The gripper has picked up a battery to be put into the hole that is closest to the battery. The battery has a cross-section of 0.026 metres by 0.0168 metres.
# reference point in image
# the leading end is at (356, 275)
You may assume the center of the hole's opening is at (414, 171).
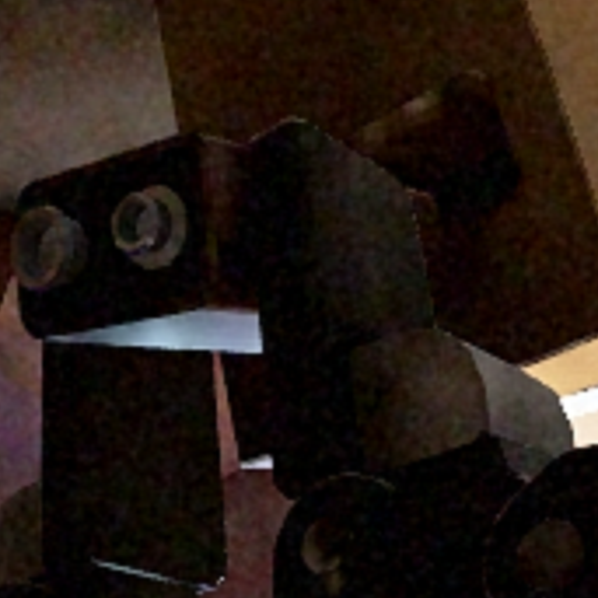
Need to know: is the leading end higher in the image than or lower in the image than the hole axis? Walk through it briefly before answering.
Leading end at (356, 275), hole at (414, 171)
Gap along the axis ≈ 2.3 mm
Pushed straight in, it lands at (367, 277)
Its miss has a component of 113.7 px toward the bottom of the picture
Scale that way ≈ 7.92 px/mm
Offset = 113.7 / 7.92 = 14.4 mm
=> Lower

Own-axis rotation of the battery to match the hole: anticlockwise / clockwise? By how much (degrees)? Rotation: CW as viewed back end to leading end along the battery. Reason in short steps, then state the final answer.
Across its leading end, its midline runs from (349, 211) to (364, 341)
Matched to the hole, that would run from (340, 214) to (373, 338)
So it's rolled about 9° clockwise
=> 9° anticlockwise

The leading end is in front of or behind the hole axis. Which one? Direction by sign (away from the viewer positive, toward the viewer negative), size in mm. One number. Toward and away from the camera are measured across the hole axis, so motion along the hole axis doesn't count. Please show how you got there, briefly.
Leading end at (356, 275), hole at (414, 171)
Gap along the axis ≈ 2.3 mm
Pushed straight in, it lands at (367, 277)
Its miss has a component of 21.8 px away from the viewer
Scale that way ≈ 6.44 px/mm
Offset = 21.8 / 6.44 = 3.4 mm
=> 3.4

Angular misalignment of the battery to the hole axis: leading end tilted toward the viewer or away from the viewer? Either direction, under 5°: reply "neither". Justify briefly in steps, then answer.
If it were straight, the battery would be seen about 36° from end-on
It's seen about 33° from end-on
Its back end leans 36 - 33 = 3° toward the viewer, so its leading end points away from the viewer
=> neither

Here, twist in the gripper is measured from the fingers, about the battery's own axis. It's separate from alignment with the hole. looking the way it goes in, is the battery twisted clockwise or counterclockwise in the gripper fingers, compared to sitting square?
clockwise

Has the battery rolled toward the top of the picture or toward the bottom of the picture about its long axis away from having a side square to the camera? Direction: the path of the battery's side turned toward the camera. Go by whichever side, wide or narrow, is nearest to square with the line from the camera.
Up
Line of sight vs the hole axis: 35°
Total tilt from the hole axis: 4°
